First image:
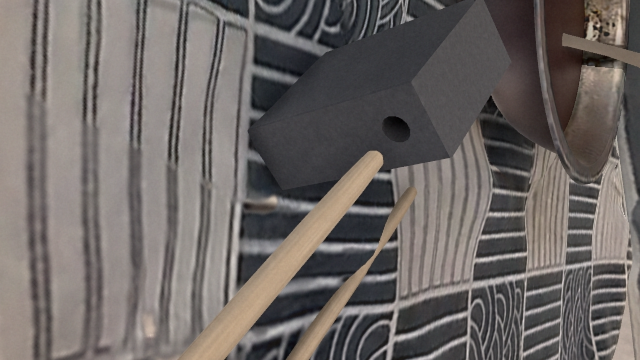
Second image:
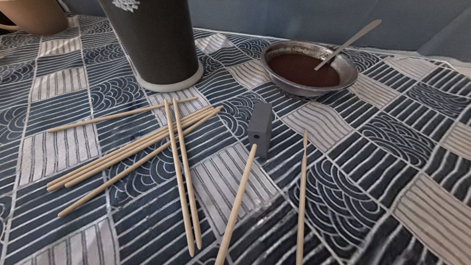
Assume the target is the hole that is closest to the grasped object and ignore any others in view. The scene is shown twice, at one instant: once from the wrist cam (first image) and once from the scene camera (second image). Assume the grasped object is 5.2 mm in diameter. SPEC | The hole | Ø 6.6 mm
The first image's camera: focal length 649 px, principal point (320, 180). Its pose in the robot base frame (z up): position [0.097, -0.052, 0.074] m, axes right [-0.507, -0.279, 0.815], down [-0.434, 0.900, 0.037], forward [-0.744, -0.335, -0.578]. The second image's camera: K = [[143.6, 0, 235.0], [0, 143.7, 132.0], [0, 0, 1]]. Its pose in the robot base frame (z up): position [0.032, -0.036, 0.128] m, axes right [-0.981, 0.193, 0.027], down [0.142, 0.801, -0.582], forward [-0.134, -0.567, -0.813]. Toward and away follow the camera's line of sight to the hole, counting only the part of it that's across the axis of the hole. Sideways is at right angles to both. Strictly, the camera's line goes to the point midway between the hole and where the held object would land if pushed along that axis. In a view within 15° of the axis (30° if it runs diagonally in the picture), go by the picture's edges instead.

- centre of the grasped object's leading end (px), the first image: (376, 156)
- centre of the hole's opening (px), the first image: (395, 129)
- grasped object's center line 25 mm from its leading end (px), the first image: (310, 232)
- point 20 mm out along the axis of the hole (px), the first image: (352, 186)
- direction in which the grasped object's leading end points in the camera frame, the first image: [0.52, -0.56, 0.64]
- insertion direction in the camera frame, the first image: [0.48, -0.59, 0.65]
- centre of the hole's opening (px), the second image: (256, 136)
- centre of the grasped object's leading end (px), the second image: (255, 144)
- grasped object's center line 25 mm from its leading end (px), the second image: (248, 168)
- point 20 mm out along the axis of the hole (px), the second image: (252, 153)
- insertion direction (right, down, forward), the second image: [0.29, -0.77, 0.56]
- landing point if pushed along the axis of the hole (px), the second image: (257, 137)
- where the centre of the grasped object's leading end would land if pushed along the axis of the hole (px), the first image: (395, 131)
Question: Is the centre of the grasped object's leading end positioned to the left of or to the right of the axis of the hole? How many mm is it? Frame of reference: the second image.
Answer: 1 mm right
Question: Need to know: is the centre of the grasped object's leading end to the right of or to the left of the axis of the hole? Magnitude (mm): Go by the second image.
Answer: 1 mm right
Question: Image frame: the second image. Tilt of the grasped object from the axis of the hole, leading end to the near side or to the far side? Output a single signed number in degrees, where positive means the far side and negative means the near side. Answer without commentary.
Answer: -2
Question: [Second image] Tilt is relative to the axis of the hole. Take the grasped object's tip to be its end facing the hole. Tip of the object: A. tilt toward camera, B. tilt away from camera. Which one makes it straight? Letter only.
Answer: B
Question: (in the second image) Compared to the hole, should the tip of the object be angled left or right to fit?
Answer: Left.
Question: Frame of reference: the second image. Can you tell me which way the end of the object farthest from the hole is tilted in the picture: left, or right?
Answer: Left
